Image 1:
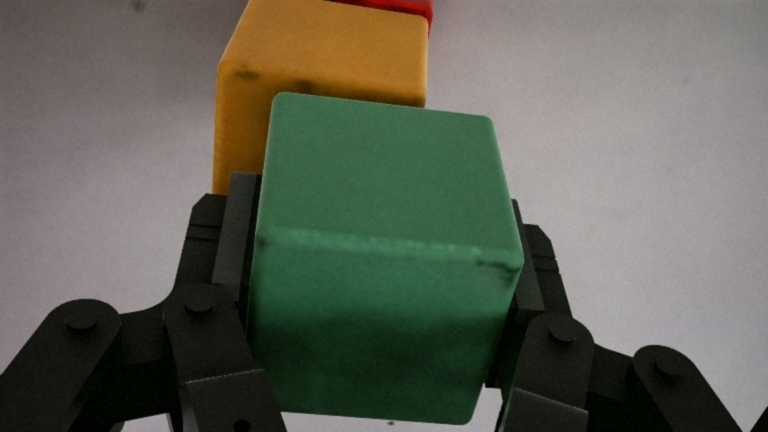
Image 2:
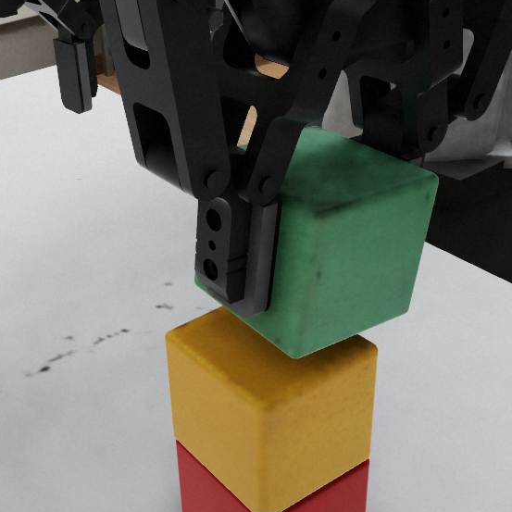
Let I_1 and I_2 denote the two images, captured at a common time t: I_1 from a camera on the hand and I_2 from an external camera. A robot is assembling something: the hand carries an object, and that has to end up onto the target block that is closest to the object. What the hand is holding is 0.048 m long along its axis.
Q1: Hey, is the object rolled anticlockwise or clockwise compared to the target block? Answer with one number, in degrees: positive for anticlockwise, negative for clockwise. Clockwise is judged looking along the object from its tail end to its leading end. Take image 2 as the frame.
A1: -0.6

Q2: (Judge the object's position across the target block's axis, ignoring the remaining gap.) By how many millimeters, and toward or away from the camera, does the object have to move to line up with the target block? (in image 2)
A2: 11.1 mm toward the camera.

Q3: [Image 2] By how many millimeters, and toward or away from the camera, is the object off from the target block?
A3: 11.1 mm away from the camera.

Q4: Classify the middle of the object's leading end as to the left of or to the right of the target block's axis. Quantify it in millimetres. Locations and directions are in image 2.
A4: 9.0 mm right

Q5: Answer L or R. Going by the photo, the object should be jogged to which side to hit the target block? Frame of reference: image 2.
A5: L

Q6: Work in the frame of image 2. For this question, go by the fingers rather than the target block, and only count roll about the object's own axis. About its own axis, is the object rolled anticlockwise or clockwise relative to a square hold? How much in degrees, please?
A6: 0.6° clockwise

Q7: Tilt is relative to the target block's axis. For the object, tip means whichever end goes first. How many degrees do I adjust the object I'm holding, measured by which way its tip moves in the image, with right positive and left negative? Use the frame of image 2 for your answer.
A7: 6.2°
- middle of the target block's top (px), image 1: (311, 169)
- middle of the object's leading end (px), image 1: (369, 188)
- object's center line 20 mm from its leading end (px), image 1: (371, 245)
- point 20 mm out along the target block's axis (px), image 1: (300, 218)
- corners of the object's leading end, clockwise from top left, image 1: (275, 87), (493, 113), (450, 274), (259, 255)
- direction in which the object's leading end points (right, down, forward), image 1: [-0.03, -0.62, 0.78]
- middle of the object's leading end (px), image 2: (296, 299)
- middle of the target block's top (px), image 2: (266, 337)
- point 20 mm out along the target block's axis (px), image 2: (266, 284)
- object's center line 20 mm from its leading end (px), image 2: (304, 245)
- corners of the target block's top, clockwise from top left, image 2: (162, 330), (270, 280), (380, 344), (261, 408)
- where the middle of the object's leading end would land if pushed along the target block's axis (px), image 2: (296, 317)
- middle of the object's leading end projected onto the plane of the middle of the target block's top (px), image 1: (371, 172)
